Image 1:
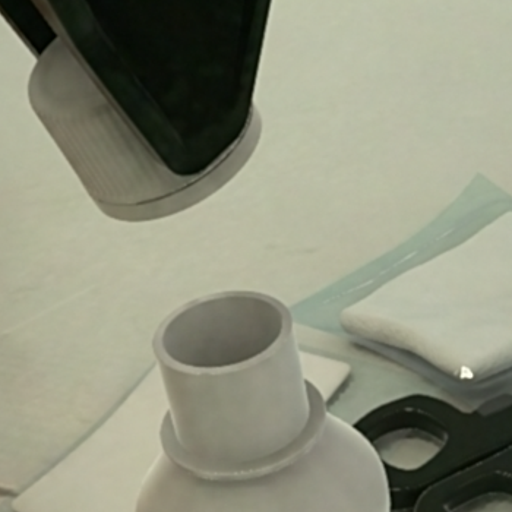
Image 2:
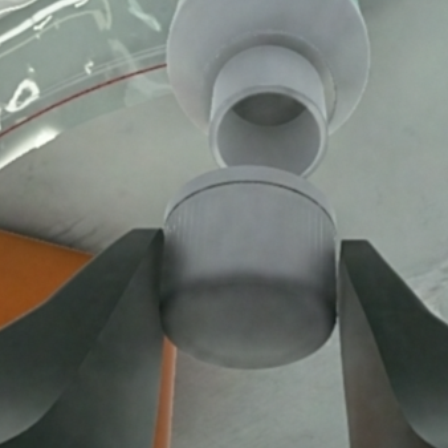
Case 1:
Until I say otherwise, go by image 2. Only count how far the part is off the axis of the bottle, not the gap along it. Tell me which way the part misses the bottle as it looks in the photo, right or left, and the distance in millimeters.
Left, 3.0 millimeters
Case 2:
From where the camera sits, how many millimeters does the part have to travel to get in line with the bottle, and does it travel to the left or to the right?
3.0 mm, to the right
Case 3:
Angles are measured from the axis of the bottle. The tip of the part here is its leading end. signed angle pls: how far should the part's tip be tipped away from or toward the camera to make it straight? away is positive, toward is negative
+17°
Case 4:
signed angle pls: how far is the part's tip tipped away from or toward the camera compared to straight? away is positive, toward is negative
-17°
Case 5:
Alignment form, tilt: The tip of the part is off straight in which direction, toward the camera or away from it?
The tip is off straight by 17° toward the camera.
